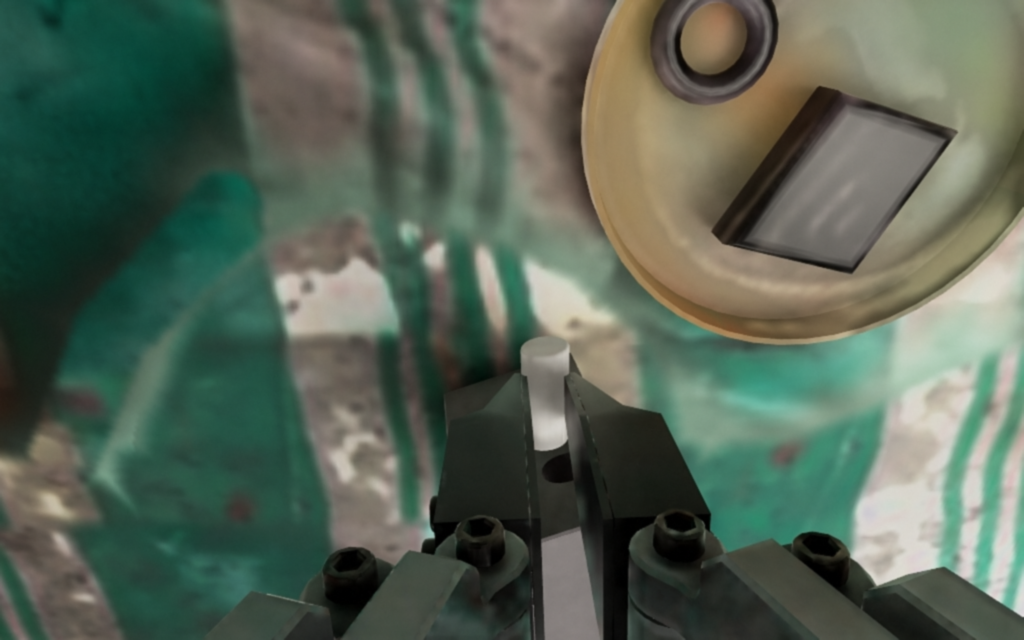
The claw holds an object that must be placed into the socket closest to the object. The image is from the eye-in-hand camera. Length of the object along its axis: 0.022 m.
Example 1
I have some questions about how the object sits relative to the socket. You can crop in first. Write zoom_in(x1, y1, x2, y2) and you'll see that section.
zoom_in(440, 350, 690, 600)
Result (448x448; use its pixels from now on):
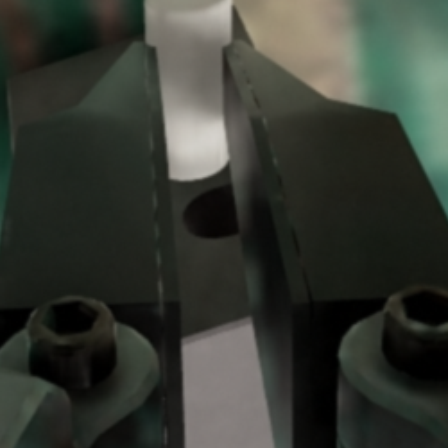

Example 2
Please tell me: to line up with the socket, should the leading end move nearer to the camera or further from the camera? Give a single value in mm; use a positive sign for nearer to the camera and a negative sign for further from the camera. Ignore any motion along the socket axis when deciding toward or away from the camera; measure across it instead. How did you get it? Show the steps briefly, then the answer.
Leading end at (189, 159), socket at (228, 209)
Gap along the axis ≈ 10.2 mm
Pushed straight in, it lands at (211, 226)
Its miss has a component of 12.1 px nearer to the camera
Scale that way ≈ 5.2 px/mm
Offset = 12.1 / 5.2 = 2.3 mm
Answer: -2.3

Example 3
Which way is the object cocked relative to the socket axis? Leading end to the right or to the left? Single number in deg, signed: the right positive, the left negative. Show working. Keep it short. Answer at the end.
Leading end at (189, 159)
20 mm back along its center line: (178, 10)
If it were straight, that would be at (142, 14)
The difference has a component of 35.6 px to the right
At about 9.13 px/mm, that's 35.6 / 9.13 = 3.9 mm
Its back end leans asin(3.9 / 20) = 11° that way, so its leading end points to the left
Answer: -11

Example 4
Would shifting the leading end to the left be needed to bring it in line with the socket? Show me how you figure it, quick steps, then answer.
Leading end at (189, 159), socket at (228, 209)
Gap along the axis ≈ 10.2 mm
Pushed straight in, it lands at (211, 226)
Its miss has a component of 20.9 px to the left
Scale that way ≈ 8.26 px/mm
Offset = 20.9 / 8.26 = 2.5 mm
Answer: No

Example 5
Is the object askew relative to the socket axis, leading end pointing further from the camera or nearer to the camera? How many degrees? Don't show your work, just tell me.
2° further

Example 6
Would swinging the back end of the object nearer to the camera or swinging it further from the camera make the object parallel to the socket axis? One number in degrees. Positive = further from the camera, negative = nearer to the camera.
+2

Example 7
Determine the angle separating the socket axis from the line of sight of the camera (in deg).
53

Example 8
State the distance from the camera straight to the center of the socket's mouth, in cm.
15.0 cm

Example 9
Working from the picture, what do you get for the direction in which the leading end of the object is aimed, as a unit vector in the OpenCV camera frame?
[0.08, 0.89, 0.44]
